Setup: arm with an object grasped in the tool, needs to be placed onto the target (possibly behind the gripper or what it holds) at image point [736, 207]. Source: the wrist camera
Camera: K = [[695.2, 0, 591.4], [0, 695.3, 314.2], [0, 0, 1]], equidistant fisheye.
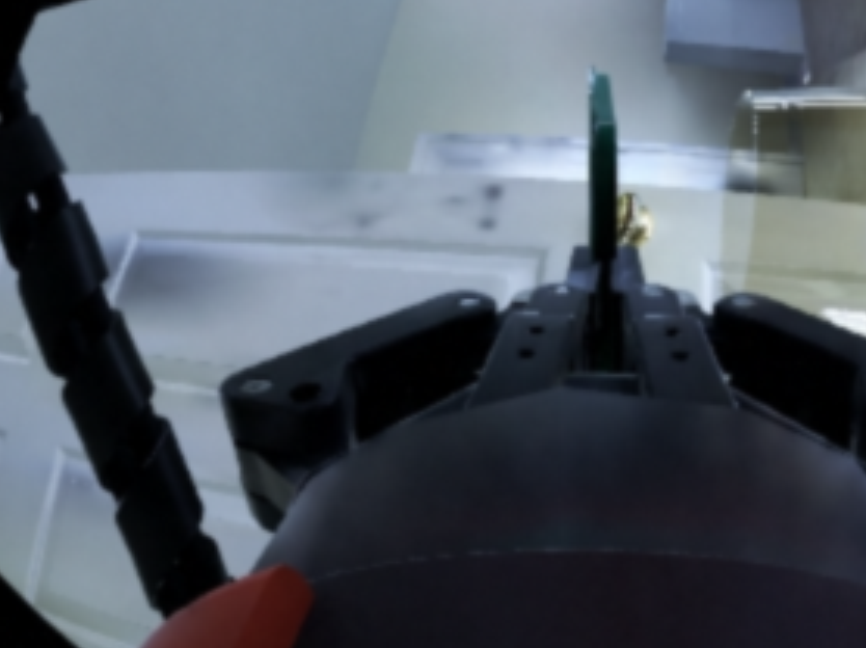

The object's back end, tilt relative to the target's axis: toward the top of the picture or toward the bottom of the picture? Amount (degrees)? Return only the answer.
down, 4°

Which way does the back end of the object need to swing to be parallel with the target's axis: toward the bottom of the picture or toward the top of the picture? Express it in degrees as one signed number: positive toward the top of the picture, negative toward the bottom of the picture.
4

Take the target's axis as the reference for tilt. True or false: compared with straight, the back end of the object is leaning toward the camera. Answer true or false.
true

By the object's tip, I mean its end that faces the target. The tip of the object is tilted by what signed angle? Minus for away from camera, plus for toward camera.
-4°

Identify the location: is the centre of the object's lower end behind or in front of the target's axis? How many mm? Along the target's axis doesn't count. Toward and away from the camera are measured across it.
Can't tell exactly from this view: somewhere between 18.0 mm in front and 10.0 mm behind. I'd look again from closer, or from another side.

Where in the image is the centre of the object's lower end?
(610, 229)

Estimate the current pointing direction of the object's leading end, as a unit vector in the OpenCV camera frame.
[1.00, -0.01, 0.01]

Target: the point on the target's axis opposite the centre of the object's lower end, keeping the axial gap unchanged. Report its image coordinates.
(611, 197)

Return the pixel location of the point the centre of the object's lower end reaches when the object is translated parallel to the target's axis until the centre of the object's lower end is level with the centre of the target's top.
(730, 237)
